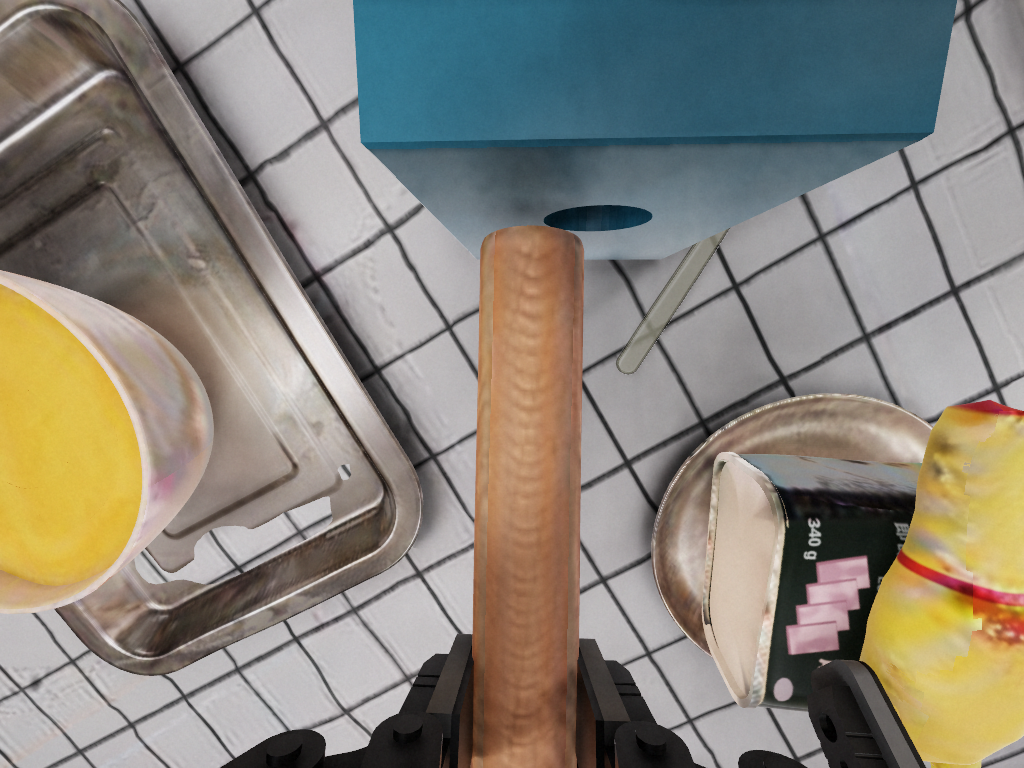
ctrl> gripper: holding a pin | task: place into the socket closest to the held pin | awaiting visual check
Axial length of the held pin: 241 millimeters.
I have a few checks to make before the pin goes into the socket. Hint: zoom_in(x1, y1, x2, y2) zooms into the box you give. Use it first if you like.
zoom_in(260, 110, 770, 620)
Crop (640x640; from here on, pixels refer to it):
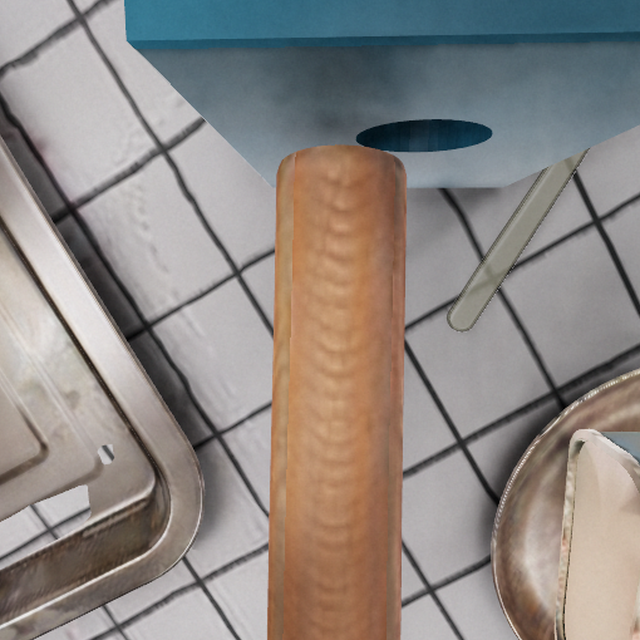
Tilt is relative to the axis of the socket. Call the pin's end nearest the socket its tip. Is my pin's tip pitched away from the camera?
Yes.
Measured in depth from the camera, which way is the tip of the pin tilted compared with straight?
Away from the camera
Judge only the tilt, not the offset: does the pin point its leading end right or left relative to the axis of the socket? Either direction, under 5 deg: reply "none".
none
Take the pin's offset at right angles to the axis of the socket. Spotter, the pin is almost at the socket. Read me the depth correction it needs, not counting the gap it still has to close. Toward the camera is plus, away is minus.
-3.4 mm
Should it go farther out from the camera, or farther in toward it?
Farther out from the camera, 3.4 mm.
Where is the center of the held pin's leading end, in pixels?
x=341, y=165
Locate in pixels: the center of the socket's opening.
x=422, y=138
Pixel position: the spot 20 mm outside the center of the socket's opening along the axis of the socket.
x=418, y=240
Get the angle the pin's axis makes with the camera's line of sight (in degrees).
70.3 deg
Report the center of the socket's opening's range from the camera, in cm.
10.7 cm
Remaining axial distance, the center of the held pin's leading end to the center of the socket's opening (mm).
5.7 mm
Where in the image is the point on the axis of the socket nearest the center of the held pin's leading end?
x=421, y=167
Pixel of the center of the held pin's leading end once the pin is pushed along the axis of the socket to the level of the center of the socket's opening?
x=341, y=135
